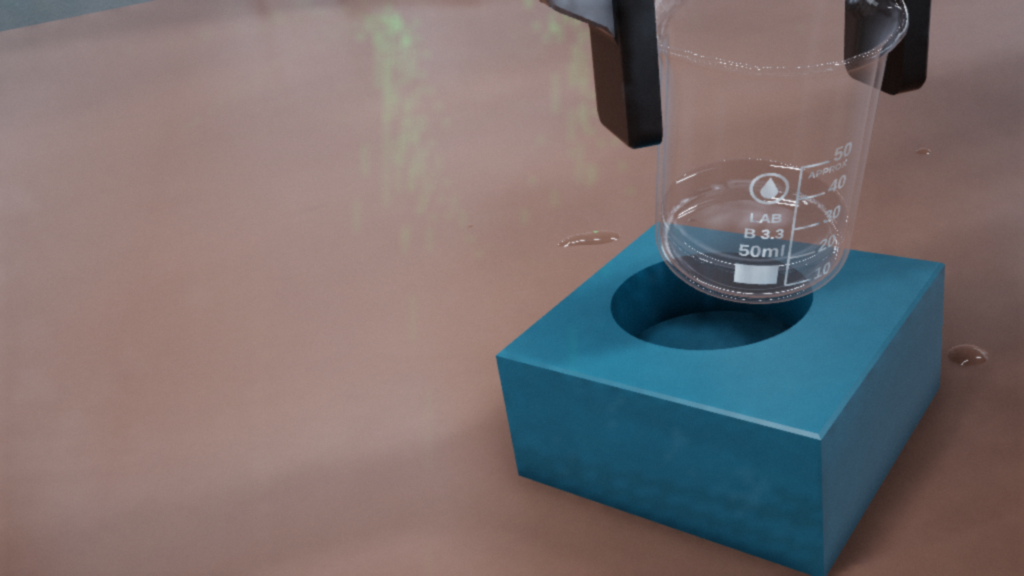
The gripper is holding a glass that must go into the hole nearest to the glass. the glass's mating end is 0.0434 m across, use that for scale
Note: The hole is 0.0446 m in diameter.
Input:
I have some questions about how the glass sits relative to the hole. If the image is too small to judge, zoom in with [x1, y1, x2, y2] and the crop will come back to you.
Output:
[484, 0, 1024, 540]
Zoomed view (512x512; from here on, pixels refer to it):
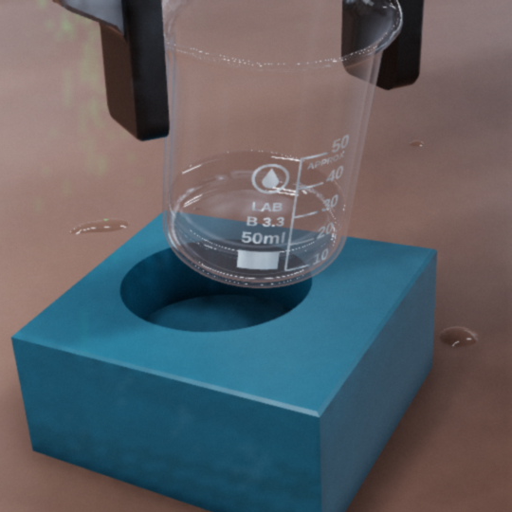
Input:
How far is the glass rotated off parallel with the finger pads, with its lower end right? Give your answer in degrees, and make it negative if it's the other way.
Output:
1
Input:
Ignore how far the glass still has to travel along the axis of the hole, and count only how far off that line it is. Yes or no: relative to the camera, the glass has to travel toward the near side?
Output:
Yes
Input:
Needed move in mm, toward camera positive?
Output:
12.3 mm
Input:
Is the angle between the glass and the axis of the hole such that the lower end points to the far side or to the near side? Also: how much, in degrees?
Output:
13 degrees to the far side
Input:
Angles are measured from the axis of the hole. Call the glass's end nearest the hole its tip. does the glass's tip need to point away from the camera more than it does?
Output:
no
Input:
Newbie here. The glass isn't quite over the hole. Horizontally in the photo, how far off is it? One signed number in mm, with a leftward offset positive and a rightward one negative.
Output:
-9.5 mm
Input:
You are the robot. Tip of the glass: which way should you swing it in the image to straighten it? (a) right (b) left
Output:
a
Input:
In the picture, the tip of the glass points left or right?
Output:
left
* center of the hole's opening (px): (214, 281)
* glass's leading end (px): (251, 236)
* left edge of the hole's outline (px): (120, 287)
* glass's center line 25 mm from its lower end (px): (260, 151)
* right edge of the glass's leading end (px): (337, 237)
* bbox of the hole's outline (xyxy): [120, 239, 311, 331]
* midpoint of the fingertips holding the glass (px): (260, 115)
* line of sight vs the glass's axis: 51 degrees
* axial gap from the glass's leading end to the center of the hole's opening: 5.2 mm
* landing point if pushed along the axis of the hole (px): (252, 255)
